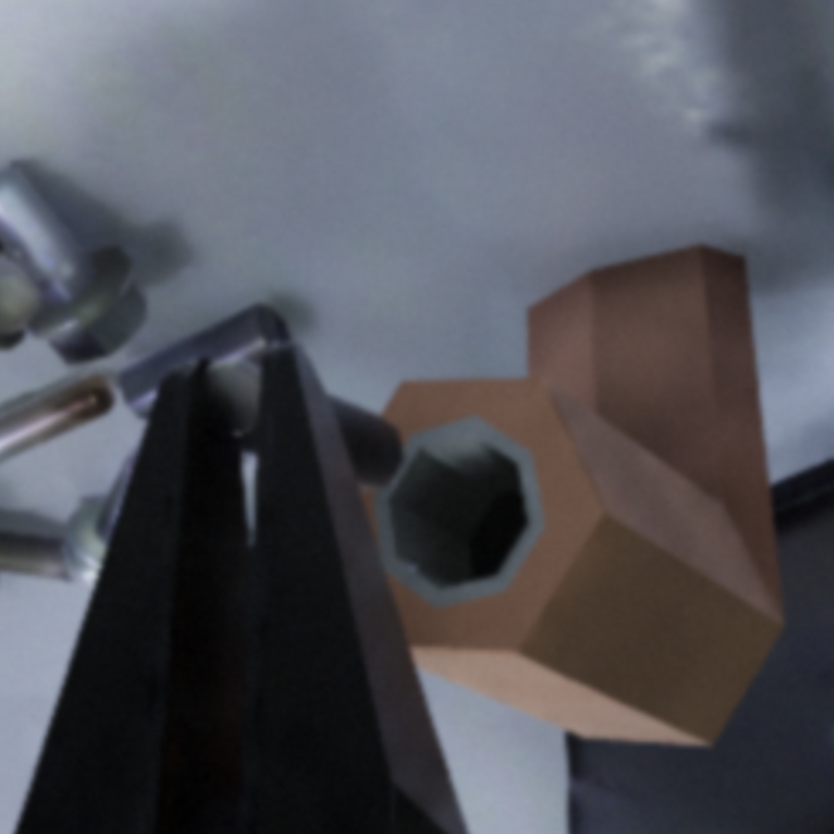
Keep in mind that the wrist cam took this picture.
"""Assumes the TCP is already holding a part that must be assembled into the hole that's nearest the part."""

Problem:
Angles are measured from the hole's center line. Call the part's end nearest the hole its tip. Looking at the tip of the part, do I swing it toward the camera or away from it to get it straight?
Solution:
Toward

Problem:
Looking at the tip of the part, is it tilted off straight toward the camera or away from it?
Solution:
Away

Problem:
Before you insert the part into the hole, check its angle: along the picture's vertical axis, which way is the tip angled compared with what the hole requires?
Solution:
Up

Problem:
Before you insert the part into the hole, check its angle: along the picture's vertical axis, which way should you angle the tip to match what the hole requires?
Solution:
Down

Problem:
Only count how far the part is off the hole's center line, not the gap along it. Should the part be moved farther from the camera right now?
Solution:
No
